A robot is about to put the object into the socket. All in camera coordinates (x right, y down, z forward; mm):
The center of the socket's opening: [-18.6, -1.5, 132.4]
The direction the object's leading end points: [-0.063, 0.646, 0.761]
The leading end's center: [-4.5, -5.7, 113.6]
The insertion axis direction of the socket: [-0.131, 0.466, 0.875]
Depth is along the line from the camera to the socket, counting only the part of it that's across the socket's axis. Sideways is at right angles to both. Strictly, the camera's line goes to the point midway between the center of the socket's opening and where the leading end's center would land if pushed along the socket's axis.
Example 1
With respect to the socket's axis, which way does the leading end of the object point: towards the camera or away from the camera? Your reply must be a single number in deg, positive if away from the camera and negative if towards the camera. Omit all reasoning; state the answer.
-12.1
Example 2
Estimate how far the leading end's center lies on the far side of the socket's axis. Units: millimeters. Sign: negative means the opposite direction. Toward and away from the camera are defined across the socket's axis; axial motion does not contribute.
-5
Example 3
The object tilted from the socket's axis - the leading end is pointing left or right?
right
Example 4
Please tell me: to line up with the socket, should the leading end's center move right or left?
left
